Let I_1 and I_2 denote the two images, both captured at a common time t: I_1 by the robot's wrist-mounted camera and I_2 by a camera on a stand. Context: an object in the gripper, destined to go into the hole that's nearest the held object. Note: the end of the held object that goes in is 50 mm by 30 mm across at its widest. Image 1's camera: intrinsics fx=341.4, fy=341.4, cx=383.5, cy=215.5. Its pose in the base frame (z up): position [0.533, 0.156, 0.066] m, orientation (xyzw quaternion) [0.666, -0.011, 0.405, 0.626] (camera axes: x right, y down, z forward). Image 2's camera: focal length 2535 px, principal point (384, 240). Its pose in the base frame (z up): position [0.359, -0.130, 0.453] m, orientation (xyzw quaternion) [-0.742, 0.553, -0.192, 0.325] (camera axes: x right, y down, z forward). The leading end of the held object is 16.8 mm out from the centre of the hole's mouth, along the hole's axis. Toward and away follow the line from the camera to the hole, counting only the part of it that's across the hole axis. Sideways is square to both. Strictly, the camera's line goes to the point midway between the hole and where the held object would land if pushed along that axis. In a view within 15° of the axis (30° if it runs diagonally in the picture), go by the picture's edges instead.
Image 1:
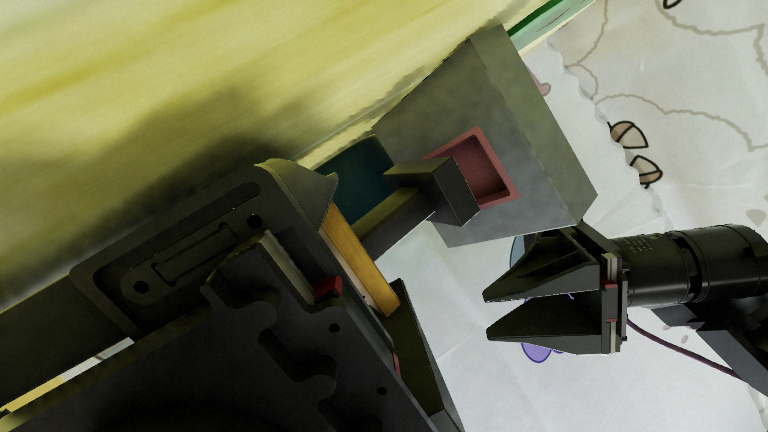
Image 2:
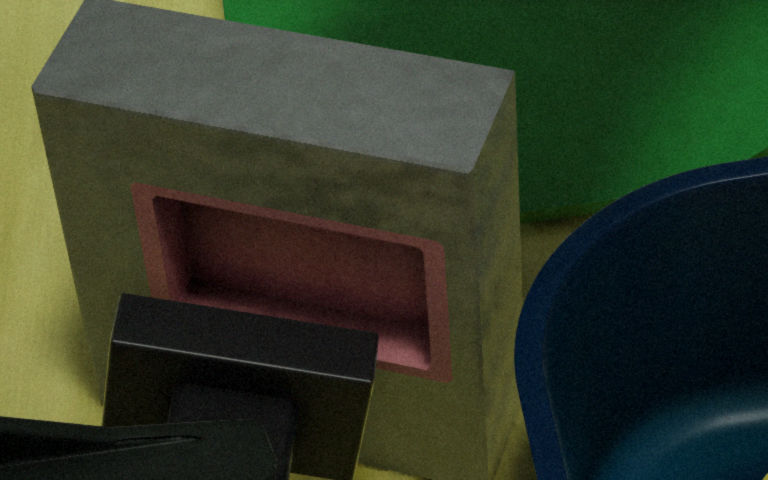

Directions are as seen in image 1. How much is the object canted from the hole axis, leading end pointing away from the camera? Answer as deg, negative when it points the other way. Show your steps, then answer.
If it were straight, the object would be seen about 48° from end-on
It's seen about 62° from end-on
Its rear end leans 62 - 48 = 14° farther from the camera, so its leading end points closer to the camera
So: -14

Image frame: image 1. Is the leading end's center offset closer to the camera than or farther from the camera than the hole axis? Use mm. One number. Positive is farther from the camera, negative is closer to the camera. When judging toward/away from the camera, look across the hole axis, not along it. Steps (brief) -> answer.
Image 1: leading end at (436, 183), hole at (454, 181)
Image 2: leading end at (242, 362), hole at (293, 284)
Let g be the gap along the axis, d the offset away from image 1's camera, and s the offset downward in image 1
s ≈ -5.2 mm
In image 1 it looks 7.6 mm out along the axis: 0.71 g + 0.7 d + 0.01 s = 7.6
In image 2 it looks 17.9 mm out along the axis: 0.78 g - 0.34 d - 0.52 s = 17.9
Solving: g = 16.8 mm, d = -6.1 mm
So: -6.1

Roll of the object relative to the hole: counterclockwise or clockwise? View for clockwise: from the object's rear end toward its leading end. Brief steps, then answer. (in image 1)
Across its leading end, its midline runs from (423, 158) to (449, 206)
Matched to the hole, that would run from (420, 159) to (452, 206)
So it's rolled about 11° clockwise
So: Clockwise

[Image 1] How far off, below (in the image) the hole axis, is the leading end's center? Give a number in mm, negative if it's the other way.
-5.2
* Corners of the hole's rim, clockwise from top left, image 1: (409, 170), (474, 133), (511, 195), (439, 217)
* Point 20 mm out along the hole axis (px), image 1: (433, 199)
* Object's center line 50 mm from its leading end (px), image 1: (362, 243)
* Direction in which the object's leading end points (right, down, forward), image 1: [0.75, -0.59, 0.30]
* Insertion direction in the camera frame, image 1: [0.67, -0.52, 0.53]
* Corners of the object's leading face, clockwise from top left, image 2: (120, 288), (380, 329), (359, 432), (110, 393)
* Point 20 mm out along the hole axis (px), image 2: (258, 358)
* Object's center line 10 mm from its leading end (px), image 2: (236, 400)
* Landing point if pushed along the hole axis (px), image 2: (272, 300)
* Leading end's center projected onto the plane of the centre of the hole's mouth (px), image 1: (455, 168)

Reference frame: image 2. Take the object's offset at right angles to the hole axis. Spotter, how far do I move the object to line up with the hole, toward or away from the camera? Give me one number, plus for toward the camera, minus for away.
+7.7 mm

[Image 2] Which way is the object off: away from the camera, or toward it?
away

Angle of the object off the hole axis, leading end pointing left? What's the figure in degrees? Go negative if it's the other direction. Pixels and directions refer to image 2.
12

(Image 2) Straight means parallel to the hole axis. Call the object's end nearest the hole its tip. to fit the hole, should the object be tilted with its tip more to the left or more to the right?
right
